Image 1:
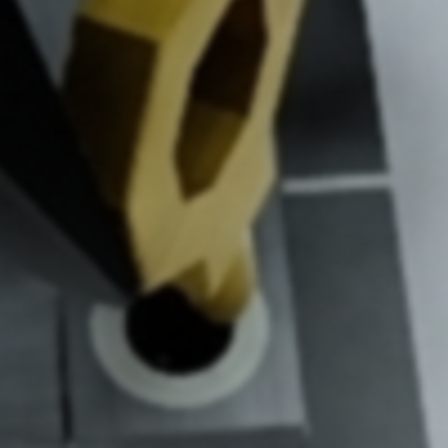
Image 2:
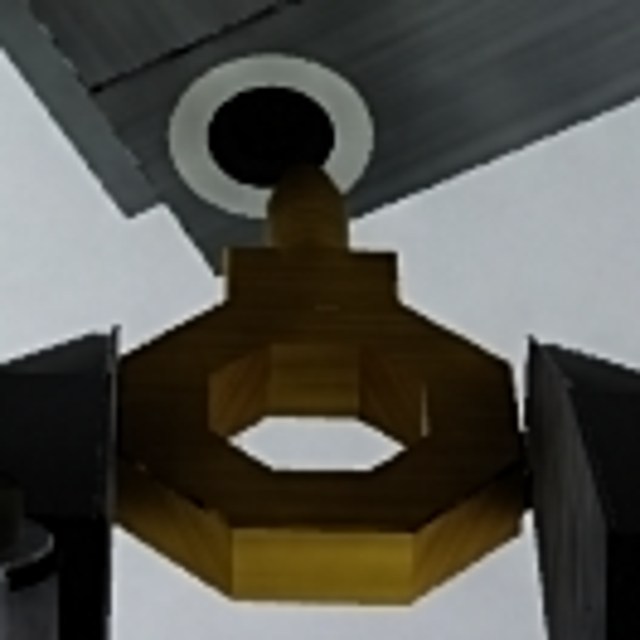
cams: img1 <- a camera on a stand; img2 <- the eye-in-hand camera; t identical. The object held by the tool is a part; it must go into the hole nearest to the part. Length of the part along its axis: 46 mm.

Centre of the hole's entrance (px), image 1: (179, 324)
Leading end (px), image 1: (224, 305)
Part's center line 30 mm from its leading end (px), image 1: (186, 102)
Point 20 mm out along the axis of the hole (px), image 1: (182, 213)
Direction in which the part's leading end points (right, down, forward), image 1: [0.06, 0.36, 0.93]
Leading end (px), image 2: (305, 182)
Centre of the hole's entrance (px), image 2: (270, 137)
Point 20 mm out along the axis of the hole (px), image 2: (276, 317)
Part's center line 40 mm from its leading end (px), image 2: (319, 513)
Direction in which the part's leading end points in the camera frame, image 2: [0.04, -0.39, 0.92]
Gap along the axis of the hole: 1.6 mm
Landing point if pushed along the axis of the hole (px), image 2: (304, 169)
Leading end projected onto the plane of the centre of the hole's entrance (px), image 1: (224, 312)

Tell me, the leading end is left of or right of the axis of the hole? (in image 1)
Right

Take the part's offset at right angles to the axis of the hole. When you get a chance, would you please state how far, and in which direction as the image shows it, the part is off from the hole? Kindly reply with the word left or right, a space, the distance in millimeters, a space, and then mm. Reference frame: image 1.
right 3.7 mm

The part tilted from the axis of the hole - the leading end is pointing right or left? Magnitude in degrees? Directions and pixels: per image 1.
Right, 7°

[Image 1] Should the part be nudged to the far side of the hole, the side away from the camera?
No

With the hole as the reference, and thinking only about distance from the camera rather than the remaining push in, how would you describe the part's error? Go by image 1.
Further from the camera than the target

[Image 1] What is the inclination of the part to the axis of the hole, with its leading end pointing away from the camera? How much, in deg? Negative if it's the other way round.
-2

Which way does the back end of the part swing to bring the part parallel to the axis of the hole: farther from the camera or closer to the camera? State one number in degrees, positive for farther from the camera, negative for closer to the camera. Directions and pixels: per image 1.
-2

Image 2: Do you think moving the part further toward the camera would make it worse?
No

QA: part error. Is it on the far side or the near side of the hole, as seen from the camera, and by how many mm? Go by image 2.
Far side, 3.1 mm
